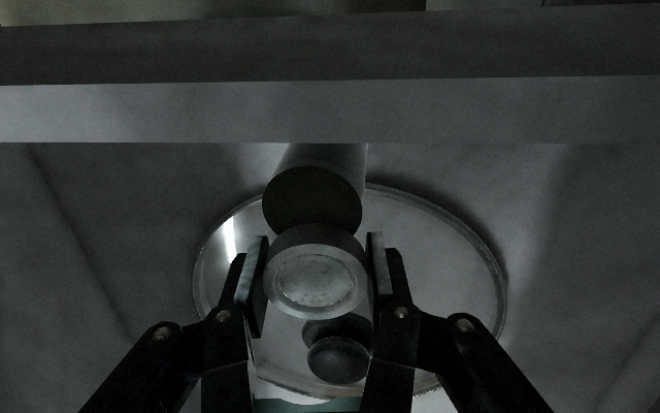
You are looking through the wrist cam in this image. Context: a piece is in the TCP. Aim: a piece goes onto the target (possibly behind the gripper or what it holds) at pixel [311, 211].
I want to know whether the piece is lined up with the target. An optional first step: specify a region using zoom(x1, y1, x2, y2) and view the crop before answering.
zoom(170, 80, 460, 370)
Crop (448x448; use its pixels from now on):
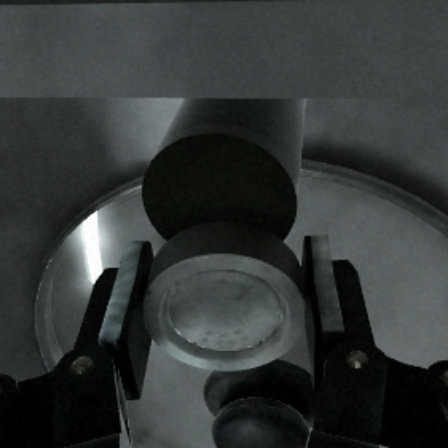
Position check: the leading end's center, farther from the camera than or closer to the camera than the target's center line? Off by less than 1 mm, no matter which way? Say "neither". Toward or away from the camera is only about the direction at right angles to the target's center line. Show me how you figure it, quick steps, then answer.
Leading end at [226, 282], target at [218, 203]
Gap along the axis ≈ 7.9 mm
Pushed straight on, it lands at [230, 263]
Its miss has a component of 55.8 px farther from the camera
Scale that way ≈ 2.94 px/mm
Offset = 55.8 / 2.94 = 19.0 mm
So: Farther
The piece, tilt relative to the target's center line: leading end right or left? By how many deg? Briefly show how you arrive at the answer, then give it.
Leading end at [226, 282]
10 mm back along its center line: [225, 310]
If it were straight, that would be at [221, 309]
The difference has a component of 4.0 px right
At about 3.98 px/mm, that's 4.0 / 3.98 = 1.0 mm
Its back end leans asin(1.0 / 10) = 6° that way, so its leading end points left
So: 6 deg left
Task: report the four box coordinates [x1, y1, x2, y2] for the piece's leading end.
[149, 222, 302, 334]
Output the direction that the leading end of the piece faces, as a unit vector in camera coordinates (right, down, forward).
[0.01, -0.57, 0.82]
